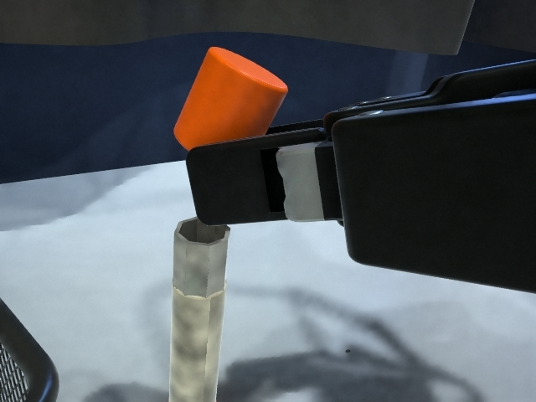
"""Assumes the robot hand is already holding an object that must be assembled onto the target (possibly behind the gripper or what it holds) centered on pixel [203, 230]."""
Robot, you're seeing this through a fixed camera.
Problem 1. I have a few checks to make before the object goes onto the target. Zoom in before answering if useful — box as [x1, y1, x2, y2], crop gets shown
[80, 10, 370, 300]
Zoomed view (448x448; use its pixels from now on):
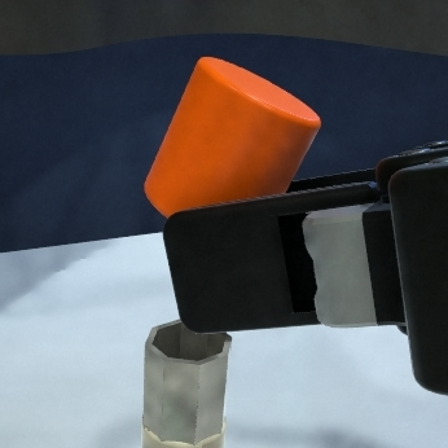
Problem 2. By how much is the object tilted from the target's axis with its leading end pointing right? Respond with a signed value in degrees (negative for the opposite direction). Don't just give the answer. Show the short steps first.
Leading end at (202, 214)
20 mm back along its center line: (247, 120)
If it were straight, that would be at (207, 109)
The difference has a component of 40.1 px right
At about 5.56 px/mm, that's 40.1 / 5.56 = 7.2 mm
Its top leans asin(7.2 / 20) = 21° that way, so its leading end points left
Answer: -21
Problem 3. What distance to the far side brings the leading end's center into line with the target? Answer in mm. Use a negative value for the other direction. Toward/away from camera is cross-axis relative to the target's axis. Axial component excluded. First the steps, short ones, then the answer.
Leading end at (202, 214), target at (189, 340)
Gap along the axis ≈ 30.7 mm
Pushed straight on, it lands at (195, 348)
Its miss has a component of 8.4 px to the near side
Scale that way ≈ 2.46 px/mm
Offset = 8.4 / 2.46 = 3.4 mm
Answer: 3.4
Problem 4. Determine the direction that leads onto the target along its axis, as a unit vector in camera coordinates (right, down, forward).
[-0.11, 0.88, 0.46]
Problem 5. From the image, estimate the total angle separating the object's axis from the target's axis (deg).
21
